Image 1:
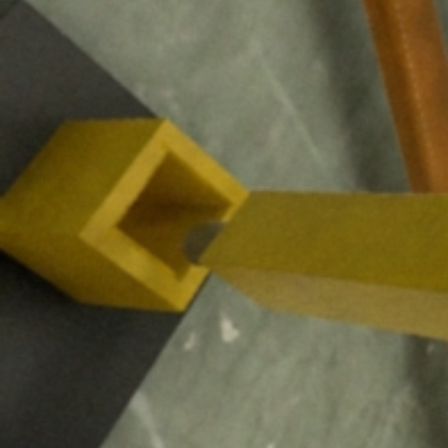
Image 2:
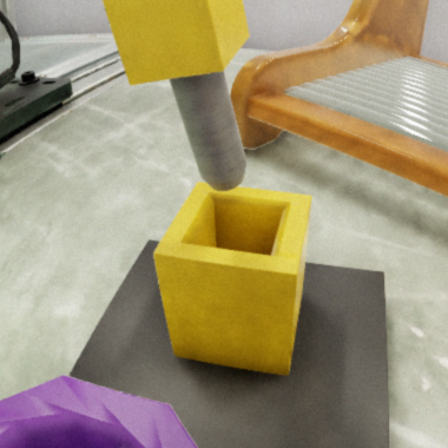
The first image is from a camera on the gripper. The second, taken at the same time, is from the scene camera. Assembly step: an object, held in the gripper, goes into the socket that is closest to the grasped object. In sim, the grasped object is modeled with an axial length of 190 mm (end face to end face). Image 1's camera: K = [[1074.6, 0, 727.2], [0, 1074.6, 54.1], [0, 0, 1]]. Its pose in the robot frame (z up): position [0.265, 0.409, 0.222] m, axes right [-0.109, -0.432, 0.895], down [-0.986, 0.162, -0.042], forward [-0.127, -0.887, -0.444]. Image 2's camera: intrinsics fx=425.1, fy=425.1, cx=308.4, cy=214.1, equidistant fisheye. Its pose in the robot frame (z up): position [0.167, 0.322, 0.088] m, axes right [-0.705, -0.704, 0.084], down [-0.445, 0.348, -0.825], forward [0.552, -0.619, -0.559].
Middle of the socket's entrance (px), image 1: (174, 215)
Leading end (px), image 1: (198, 242)
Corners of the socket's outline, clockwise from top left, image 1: (169, 151), (229, 203), (180, 279), (113, 228)
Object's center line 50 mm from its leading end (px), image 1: (348, 257)
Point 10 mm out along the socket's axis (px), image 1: (211, 217)
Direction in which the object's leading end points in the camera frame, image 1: [-0.76, 0.07, 0.65]
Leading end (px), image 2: (227, 181)
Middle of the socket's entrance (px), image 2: (239, 221)
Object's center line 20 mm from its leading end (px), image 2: (195, 72)
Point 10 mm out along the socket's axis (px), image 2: (239, 175)
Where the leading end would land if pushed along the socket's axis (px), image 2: (229, 238)
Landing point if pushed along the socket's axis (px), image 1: (154, 240)
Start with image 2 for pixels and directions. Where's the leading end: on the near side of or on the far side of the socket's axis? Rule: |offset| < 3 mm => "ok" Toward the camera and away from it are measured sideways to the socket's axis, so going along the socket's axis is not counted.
Near side
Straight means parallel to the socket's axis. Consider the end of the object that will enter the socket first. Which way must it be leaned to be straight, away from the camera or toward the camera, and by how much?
Toward the camera, 5°
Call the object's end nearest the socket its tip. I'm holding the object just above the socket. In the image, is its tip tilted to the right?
Yes
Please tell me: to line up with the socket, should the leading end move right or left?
Right
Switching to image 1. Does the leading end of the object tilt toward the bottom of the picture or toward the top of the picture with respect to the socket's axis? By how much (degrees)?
Up, 1 degree
